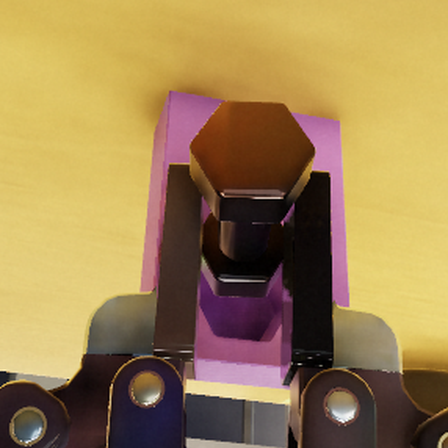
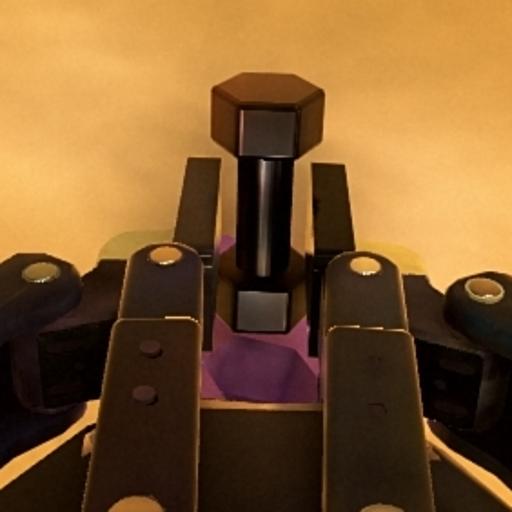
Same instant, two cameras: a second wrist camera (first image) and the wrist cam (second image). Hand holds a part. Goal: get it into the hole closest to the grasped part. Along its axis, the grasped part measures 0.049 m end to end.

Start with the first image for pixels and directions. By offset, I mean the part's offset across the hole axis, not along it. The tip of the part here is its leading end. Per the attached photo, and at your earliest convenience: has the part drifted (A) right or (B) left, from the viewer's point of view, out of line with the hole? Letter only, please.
B
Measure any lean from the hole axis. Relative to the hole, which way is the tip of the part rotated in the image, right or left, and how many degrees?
Right, 14 degrees
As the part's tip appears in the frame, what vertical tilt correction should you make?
Tip tilted up
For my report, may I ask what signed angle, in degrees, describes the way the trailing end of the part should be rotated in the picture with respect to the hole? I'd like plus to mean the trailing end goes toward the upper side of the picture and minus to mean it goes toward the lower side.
-3°
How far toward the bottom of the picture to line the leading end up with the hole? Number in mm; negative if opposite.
2.4
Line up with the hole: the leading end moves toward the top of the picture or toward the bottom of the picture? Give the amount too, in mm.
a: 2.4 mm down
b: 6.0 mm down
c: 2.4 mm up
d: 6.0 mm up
a
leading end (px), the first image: (240, 260)
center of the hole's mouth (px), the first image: (243, 289)
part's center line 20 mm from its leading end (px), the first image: (244, 221)
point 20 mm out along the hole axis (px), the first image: (270, 262)
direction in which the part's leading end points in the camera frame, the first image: [0.00, 0.49, 0.87]
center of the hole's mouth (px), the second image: (265, 376)
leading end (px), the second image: (260, 312)
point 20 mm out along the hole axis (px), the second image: (292, 300)
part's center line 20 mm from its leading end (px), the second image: (263, 226)
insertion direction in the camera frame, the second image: [-0.28, 0.87, 0.41]
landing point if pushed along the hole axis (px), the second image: (242, 365)
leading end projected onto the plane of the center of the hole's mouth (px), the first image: (224, 278)
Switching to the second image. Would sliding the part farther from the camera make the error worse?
Yes
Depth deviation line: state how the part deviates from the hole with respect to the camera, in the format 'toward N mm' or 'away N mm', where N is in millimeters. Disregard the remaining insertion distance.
away 1.1 mm
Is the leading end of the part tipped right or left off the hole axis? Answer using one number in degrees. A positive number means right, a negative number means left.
15
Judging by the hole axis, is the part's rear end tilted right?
no
